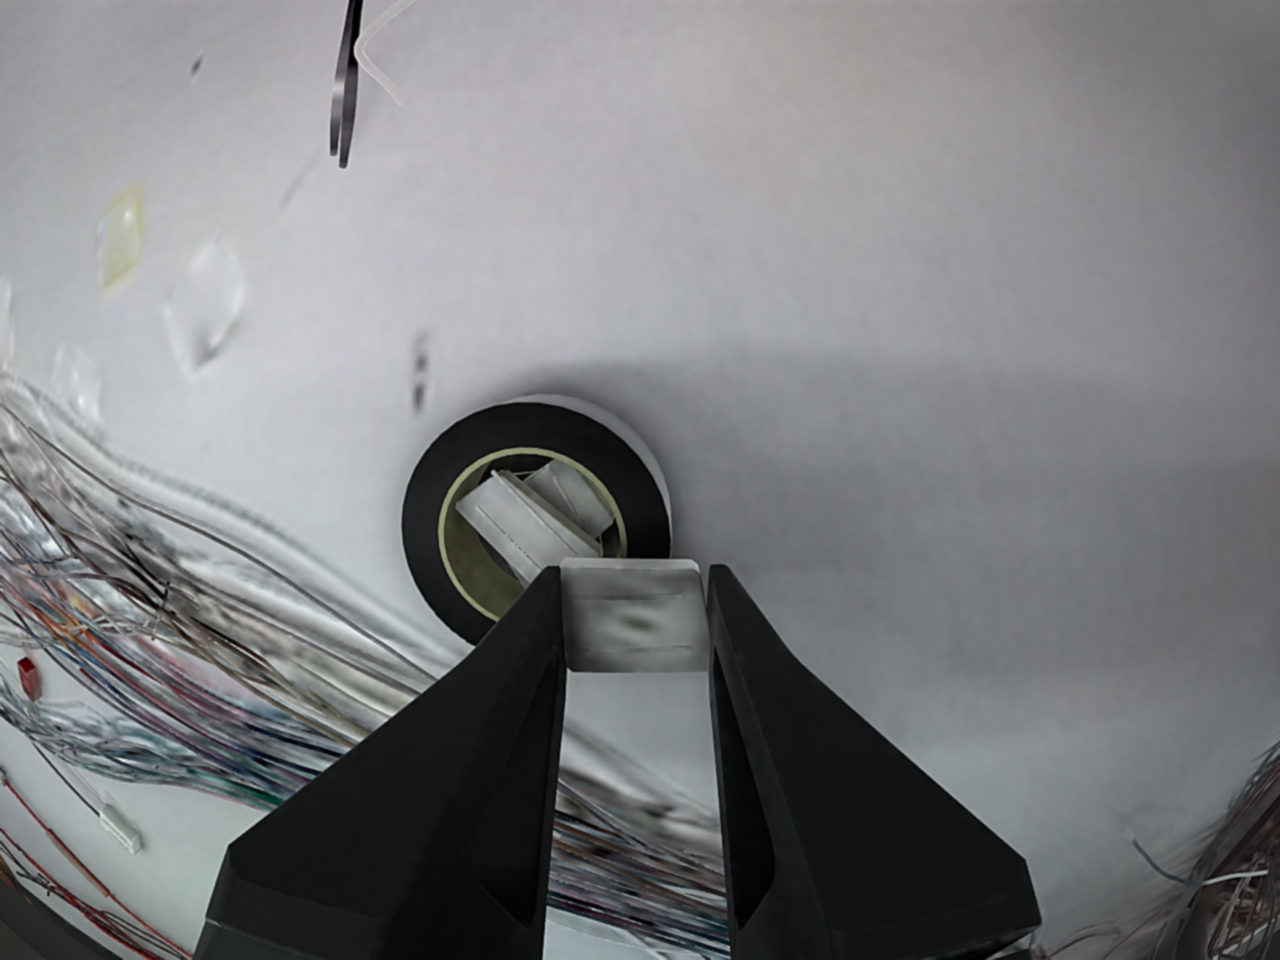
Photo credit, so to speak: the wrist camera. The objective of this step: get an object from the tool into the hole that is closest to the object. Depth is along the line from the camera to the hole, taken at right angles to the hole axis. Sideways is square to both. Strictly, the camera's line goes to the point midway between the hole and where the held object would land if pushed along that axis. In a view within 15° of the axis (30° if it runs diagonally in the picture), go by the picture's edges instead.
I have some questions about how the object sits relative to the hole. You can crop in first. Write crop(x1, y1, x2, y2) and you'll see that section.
crop(410, 210, 1010, 810)
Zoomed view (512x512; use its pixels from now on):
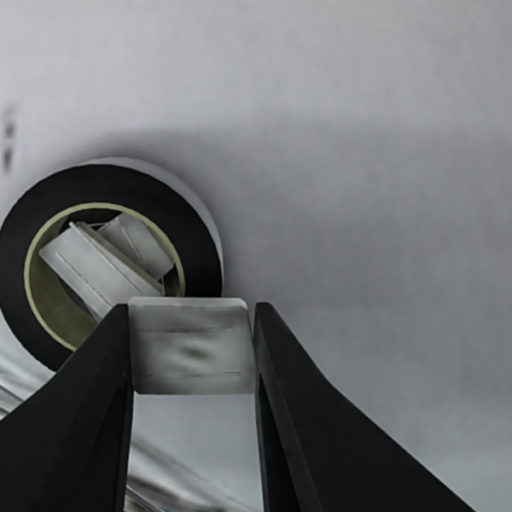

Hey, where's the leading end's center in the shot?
(194, 339)

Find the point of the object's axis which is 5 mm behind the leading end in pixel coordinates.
(193, 346)

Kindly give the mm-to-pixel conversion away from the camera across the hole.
3.9

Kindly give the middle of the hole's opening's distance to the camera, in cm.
12.0 cm

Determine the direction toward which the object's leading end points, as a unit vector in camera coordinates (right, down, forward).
[0.03, -0.07, 1.00]

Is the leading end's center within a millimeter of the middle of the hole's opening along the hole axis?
No

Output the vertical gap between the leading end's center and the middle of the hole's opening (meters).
0.0065 m

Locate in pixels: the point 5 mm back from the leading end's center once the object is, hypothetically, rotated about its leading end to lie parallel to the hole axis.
(193, 349)

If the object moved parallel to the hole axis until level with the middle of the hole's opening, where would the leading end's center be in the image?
(195, 328)

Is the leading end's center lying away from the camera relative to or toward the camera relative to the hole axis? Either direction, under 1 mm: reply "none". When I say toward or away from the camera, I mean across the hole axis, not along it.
Away

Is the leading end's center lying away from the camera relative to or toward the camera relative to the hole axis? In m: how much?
Away, 0.0020 m

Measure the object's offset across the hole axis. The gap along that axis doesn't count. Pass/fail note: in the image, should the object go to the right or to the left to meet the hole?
To the left

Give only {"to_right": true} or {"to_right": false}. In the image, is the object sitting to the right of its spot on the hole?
{"to_right": true}

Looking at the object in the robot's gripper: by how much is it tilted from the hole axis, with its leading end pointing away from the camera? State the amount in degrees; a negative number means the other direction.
8
